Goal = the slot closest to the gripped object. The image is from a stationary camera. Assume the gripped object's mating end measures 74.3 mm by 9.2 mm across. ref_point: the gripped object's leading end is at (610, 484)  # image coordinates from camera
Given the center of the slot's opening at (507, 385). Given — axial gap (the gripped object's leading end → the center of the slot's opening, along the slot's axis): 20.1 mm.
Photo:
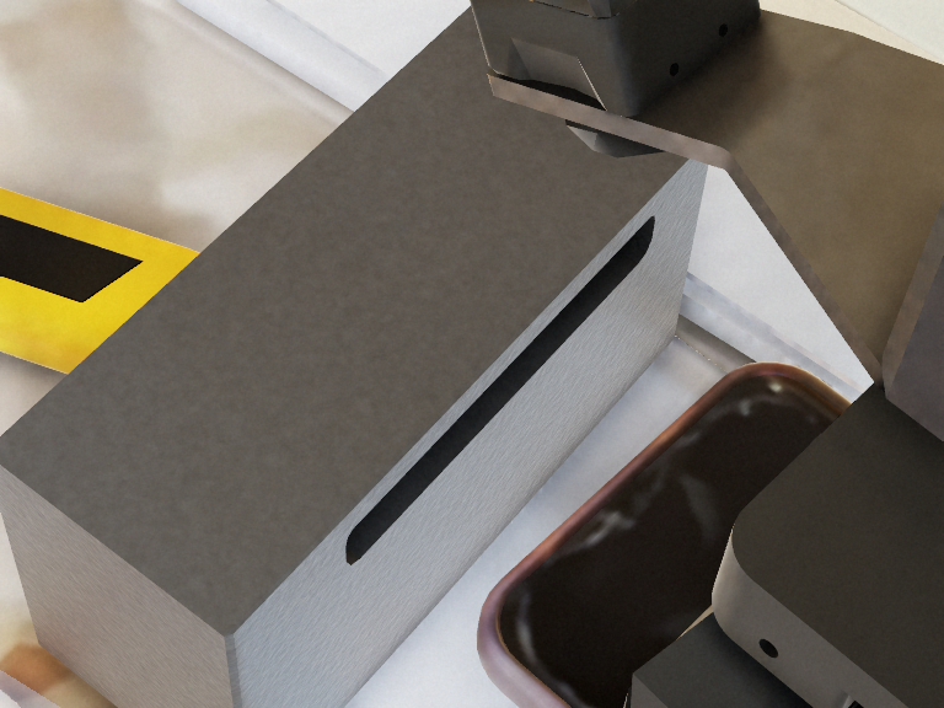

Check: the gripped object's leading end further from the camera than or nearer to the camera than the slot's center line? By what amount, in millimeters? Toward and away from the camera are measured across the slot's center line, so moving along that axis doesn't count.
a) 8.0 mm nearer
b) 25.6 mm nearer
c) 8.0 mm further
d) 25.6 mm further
c
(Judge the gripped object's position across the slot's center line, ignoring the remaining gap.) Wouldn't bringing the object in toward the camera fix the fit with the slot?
Yes
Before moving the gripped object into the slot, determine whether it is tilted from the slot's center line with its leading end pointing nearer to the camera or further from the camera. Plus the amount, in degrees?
Further, 1.8°
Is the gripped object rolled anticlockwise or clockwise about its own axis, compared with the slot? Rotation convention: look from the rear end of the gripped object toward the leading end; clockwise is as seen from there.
Clockwise
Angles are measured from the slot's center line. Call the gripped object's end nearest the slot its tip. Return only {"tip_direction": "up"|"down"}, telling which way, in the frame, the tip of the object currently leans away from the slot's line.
{"tip_direction": "up"}
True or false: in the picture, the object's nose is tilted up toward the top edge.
True
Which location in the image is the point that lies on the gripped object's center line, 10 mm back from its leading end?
(660, 524)
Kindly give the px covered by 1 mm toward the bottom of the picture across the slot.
6.6
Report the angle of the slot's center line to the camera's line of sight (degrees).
72.5°
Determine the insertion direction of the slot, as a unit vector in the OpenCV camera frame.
[-0.78, -0.53, 0.32]
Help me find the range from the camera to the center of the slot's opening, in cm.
33.6 cm
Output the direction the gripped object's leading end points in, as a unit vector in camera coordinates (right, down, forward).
[-0.73, -0.59, 0.35]
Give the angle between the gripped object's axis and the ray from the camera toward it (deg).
74.4°
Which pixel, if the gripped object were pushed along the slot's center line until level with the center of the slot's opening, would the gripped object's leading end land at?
(506, 413)
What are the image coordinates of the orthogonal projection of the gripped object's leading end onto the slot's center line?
(613, 457)
